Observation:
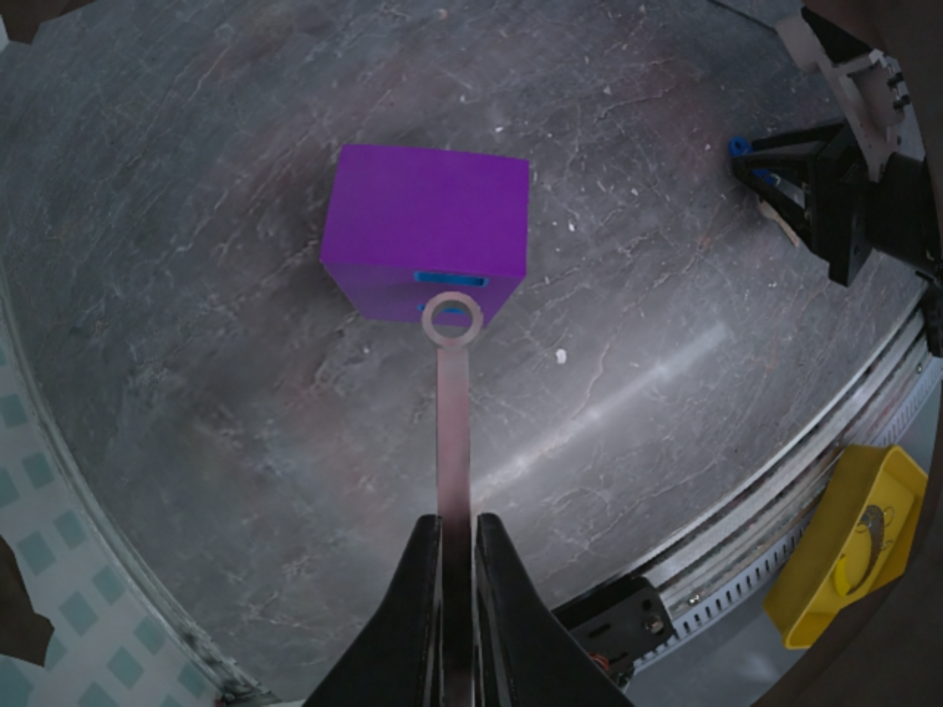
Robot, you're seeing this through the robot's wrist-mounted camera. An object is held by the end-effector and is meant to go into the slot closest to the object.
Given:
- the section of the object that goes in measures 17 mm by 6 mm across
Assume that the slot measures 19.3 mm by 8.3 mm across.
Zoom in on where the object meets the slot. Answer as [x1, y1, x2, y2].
[340, 190, 640, 490]
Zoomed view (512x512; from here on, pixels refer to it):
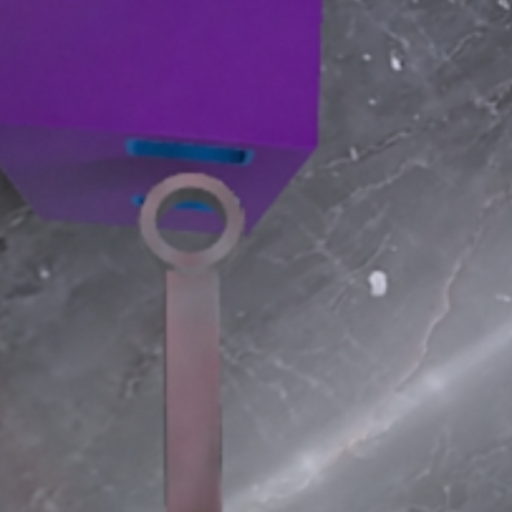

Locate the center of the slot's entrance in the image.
(189,152)

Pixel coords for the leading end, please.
(190,178)

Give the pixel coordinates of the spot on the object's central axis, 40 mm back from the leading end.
(193,424)

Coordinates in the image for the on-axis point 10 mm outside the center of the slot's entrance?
(184,209)

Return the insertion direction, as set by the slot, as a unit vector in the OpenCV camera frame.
[0.07, -0.99, 0.12]

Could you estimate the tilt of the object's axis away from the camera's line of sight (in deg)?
64.5°

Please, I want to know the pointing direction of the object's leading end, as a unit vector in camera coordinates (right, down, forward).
[-0.02, -0.95, 0.30]

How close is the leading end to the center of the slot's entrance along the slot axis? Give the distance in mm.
5.4 mm

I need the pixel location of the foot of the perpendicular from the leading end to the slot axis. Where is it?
(186,182)

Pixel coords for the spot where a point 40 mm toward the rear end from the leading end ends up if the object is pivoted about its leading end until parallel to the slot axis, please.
(171,423)

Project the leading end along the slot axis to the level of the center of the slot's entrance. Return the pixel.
(193,147)

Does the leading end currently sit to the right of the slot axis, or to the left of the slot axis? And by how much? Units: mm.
right, 0.6 mm

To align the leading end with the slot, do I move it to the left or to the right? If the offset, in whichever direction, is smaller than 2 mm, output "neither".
neither

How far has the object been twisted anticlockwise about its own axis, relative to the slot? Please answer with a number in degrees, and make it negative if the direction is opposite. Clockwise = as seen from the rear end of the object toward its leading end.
3.7

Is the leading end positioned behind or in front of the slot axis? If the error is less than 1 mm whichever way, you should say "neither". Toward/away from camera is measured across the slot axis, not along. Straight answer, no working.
in front

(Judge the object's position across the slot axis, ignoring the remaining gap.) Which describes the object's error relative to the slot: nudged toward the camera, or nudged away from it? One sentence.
It's nudged toward the camera.

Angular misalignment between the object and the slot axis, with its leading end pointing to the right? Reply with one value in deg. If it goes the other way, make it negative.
-4.6

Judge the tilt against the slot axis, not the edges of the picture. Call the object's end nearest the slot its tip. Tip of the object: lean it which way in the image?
Right

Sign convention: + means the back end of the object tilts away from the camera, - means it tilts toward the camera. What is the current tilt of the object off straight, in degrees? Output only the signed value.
-10.9

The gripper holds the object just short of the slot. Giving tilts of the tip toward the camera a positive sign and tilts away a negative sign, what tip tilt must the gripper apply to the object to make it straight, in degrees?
+10.9°
